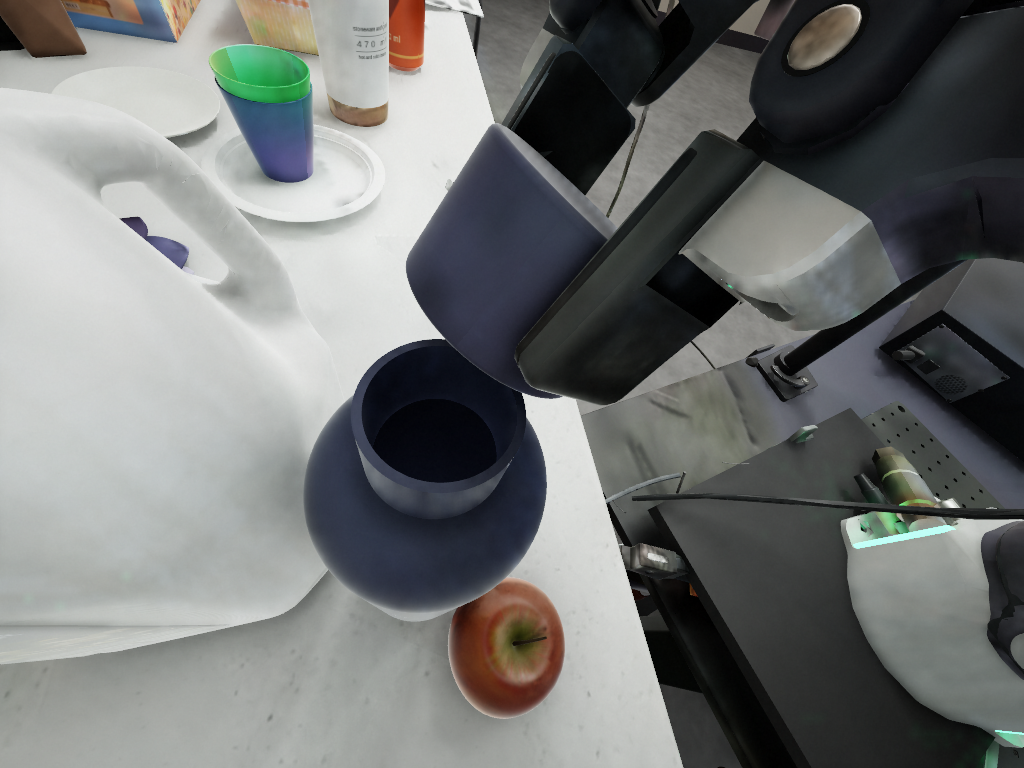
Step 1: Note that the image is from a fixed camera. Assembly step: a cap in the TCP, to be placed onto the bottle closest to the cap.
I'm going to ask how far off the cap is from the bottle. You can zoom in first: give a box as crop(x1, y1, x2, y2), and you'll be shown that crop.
crop(170, 160, 620, 610)
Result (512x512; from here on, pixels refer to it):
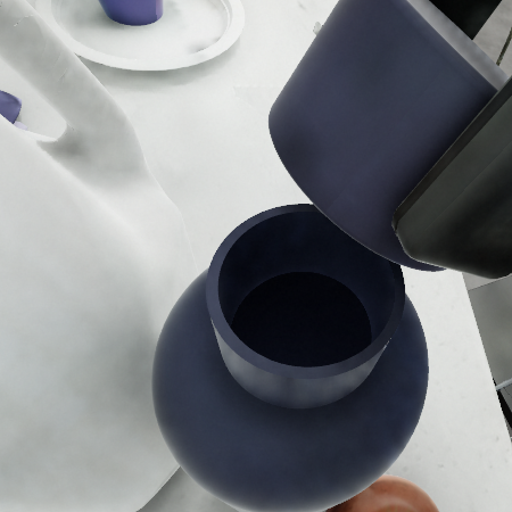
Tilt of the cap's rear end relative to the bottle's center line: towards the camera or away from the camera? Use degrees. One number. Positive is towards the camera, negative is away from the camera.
-22
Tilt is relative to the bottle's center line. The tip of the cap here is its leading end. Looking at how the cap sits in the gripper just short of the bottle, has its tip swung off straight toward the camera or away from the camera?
Its tip has swung 22° toward the camera.
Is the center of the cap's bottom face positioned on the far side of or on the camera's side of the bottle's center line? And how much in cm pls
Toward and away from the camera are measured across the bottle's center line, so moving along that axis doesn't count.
Far side, 1.5 cm
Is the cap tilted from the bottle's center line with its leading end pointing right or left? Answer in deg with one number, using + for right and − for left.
-24
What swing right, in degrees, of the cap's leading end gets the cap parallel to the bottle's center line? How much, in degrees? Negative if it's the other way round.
24
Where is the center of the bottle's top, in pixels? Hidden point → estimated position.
[310, 281]
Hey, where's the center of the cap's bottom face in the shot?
[371, 182]
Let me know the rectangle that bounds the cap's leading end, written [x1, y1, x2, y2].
[264, 101, 456, 274]
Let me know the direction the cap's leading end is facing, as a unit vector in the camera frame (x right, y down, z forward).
[-0.62, 0.63, 0.47]
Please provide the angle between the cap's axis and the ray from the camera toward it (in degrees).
67°
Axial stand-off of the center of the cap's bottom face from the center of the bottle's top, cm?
1.3 cm
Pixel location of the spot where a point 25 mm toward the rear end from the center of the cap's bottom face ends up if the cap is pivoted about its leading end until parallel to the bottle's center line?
[404, 62]
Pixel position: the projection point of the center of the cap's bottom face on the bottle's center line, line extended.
[316, 243]
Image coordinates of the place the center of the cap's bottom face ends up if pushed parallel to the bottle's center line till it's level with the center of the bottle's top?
[359, 224]
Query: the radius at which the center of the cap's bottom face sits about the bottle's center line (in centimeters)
1.7 cm
